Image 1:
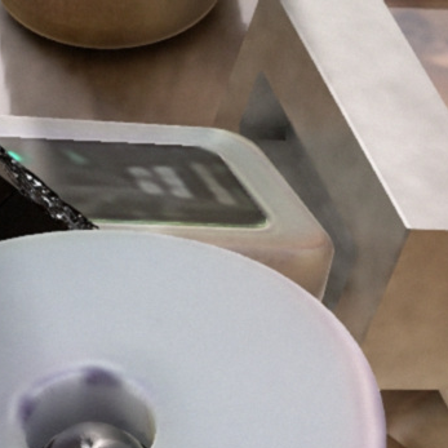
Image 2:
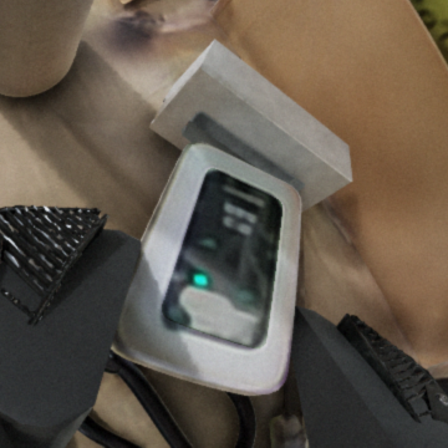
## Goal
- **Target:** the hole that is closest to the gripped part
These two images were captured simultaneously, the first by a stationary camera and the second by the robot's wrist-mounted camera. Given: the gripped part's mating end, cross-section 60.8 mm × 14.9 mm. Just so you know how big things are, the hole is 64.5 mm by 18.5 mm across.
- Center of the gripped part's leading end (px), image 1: (290, 217)
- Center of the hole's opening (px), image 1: (295, 189)
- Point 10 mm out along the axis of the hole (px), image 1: (254, 187)
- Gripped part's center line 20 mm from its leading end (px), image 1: (207, 214)
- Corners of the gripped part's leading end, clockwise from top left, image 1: (255, 137), (343, 245), (326, 302), (240, 192)
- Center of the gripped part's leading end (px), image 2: (242, 170)
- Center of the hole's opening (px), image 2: (244, 160)
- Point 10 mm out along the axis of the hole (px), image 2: (241, 176)
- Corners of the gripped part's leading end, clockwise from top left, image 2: (200, 137), (295, 184), (279, 199), (189, 156)
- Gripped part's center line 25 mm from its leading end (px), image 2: (233, 211)
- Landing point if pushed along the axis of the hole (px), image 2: (242, 170)
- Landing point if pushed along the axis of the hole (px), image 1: (292, 217)
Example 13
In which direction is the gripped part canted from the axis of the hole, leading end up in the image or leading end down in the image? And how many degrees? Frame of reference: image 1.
0°
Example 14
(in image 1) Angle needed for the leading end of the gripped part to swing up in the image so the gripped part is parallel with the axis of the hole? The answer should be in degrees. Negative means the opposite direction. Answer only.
0
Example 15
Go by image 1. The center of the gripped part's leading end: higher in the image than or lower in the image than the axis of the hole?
Lower
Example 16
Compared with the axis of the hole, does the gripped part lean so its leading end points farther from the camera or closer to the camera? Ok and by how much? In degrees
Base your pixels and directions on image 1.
0°
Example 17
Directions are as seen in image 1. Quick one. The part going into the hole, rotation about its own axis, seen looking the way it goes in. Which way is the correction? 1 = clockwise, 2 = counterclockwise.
1
